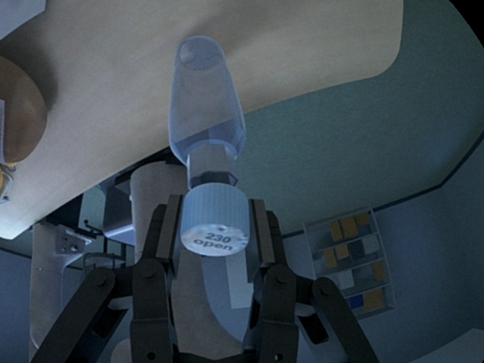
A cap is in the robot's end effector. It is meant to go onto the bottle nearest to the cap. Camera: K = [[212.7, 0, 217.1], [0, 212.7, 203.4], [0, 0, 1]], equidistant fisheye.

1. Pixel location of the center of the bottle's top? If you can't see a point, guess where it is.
x=212, y=184

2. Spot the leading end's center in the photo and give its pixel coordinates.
x=215, y=204

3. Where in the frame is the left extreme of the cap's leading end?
x=184, y=205

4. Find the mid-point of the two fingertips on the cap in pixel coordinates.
x=215, y=217

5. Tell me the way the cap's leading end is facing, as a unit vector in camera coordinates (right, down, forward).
[0.02, -0.78, 0.63]

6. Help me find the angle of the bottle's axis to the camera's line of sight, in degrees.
60

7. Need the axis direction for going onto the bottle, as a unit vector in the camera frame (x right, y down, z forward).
[-0.11, -0.90, 0.42]

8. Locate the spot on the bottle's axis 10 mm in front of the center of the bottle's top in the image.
x=214, y=200

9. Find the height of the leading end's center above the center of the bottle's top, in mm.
13

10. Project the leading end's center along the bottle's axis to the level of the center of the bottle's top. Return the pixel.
x=213, y=183

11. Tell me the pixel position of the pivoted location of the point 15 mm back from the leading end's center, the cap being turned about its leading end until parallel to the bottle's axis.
x=219, y=231

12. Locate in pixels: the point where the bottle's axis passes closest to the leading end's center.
x=215, y=205

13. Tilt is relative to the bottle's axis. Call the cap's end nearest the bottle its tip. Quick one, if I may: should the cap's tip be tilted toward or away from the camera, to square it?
Toward

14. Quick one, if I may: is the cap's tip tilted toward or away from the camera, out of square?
Away

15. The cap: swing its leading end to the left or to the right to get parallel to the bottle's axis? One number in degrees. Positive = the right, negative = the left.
-7

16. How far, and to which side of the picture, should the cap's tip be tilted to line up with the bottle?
7° to the left
